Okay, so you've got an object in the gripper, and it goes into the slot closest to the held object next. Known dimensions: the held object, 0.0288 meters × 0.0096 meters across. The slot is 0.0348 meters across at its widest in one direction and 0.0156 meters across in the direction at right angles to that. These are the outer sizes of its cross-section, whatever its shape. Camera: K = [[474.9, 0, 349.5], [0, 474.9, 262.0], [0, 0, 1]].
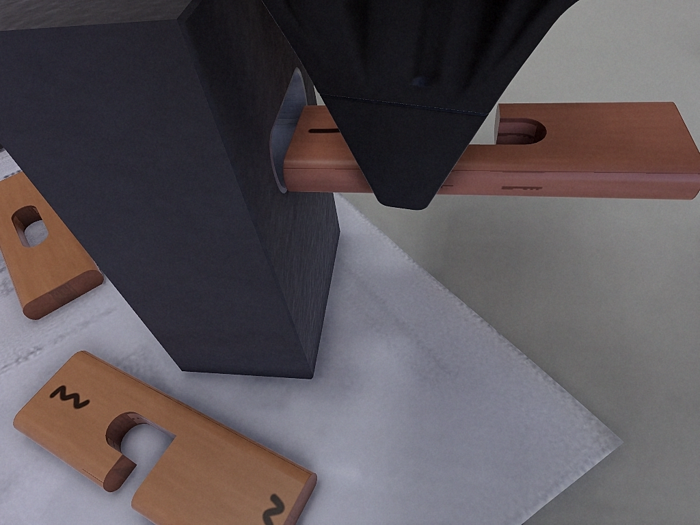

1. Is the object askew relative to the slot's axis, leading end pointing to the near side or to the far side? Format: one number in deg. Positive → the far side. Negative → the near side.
1
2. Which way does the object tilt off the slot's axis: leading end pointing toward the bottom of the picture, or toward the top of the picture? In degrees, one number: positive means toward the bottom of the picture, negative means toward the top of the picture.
-1
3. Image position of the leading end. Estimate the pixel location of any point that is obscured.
[298, 146]
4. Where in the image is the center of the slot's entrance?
[291, 127]
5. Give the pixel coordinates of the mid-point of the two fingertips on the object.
[404, 155]
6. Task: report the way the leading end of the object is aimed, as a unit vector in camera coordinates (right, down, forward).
[-0.98, -0.05, 0.18]
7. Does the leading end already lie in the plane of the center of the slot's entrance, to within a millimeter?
yes
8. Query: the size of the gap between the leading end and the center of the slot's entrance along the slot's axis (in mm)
1.0
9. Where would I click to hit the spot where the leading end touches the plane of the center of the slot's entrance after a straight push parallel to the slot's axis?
[294, 146]
